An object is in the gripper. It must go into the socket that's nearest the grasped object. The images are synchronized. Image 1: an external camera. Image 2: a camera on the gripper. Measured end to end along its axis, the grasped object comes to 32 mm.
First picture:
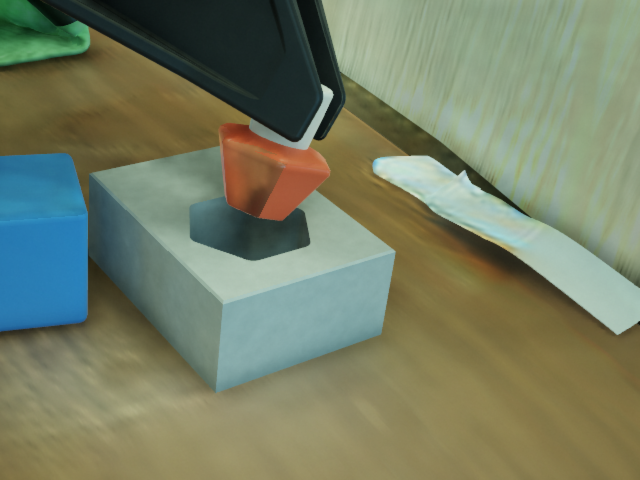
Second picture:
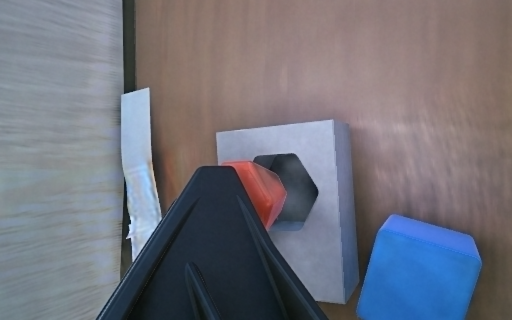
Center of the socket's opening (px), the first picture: [249, 224]
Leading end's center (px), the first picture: [253, 208]
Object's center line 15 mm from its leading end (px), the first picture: [274, 149]
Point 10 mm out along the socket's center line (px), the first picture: [252, 187]
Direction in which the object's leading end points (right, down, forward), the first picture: [-0.34, 0.91, 0.24]
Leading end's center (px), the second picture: [271, 192]
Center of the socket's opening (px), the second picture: [277, 192]
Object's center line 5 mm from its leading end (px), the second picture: [261, 194]
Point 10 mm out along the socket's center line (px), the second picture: [265, 195]
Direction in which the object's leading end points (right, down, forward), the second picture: [0.72, -0.12, 0.68]
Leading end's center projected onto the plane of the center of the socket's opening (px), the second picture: [276, 190]
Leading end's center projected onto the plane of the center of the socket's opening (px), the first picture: [251, 225]

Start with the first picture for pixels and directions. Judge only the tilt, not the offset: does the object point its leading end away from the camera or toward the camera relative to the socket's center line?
Toward

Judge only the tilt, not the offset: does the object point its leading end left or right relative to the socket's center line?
Left

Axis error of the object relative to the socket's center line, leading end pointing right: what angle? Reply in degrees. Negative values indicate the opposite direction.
-13.7

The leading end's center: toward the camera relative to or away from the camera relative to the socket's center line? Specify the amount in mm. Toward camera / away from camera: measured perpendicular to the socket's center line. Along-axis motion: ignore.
Toward, 0.3 mm
